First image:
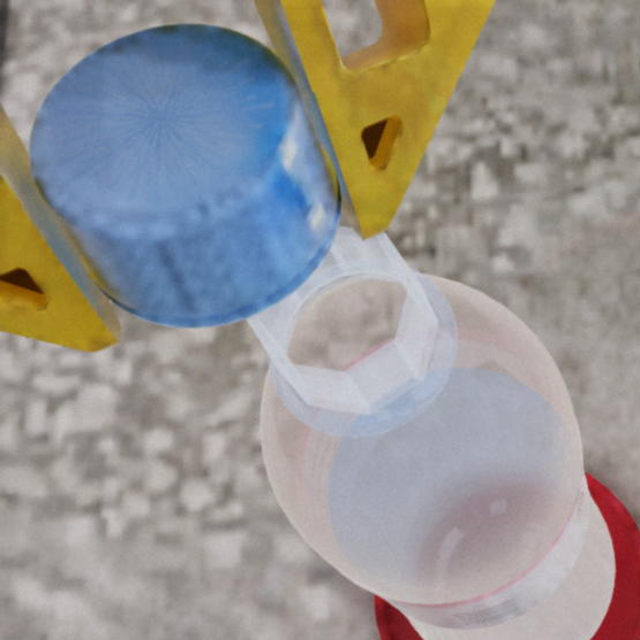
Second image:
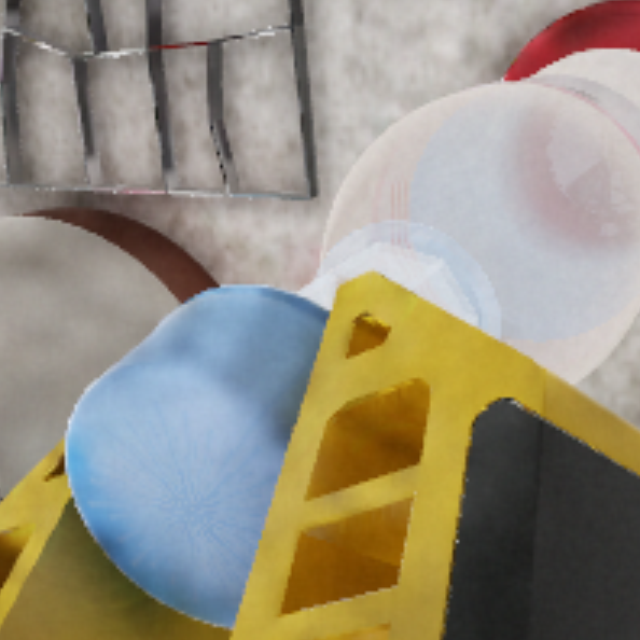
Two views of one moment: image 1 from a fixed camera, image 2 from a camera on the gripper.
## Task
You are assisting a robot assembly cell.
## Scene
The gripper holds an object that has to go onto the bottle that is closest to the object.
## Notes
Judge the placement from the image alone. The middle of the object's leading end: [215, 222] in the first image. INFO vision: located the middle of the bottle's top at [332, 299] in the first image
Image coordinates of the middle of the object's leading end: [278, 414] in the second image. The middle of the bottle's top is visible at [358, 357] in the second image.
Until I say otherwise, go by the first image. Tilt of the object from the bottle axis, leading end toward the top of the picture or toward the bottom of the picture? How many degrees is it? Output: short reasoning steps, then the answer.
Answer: Leading end at [215, 222]
10 mm back along its center line: [188, 170]
If it were straight, that would be at [185, 182]
The difference has a component of 12.2 px toward the top of the picture
At about 7.56 px/mm, that's 12.2 / 7.56 = 1.6 mm
Its tail end leans asin(1.6 / 10) = 9° that way, so its leading end points toward the bottom of the picture
Answer: 9° down

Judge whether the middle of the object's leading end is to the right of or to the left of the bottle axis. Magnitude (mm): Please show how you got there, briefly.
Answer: Leading end at [215, 222], bottle at [332, 299]
Gap along the axis ≈ 35.0 mm
Pushed straight on, it lands at [297, 331]
Its miss has a component of 32.7 px left
Scale that way ≈ 6.49 px/mm
Offset = 32.7 / 6.49 = 5.0 mm
Answer: 5.0 mm left

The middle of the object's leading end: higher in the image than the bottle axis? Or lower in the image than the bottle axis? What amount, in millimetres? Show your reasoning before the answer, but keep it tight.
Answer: Leading end at [215, 222], bottle at [332, 299]
Gap along the axis ≈ 35.0 mm
Pushed straight on, it lands at [297, 331]
Its miss has a component of 30.9 px toward the bottom of the picture
Scale that way ≈ 6.08 px/mm
Offset = 30.9 / 6.08 = 5.1 mm
Answer: 5.1 mm lower

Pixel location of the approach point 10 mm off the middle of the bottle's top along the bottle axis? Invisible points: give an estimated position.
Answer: [313, 270]

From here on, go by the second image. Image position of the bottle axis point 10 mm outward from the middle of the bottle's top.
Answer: [329, 380]

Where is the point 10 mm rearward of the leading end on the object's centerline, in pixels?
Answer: [235, 462]

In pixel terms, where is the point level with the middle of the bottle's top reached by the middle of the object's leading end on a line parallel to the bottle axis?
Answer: [390, 326]
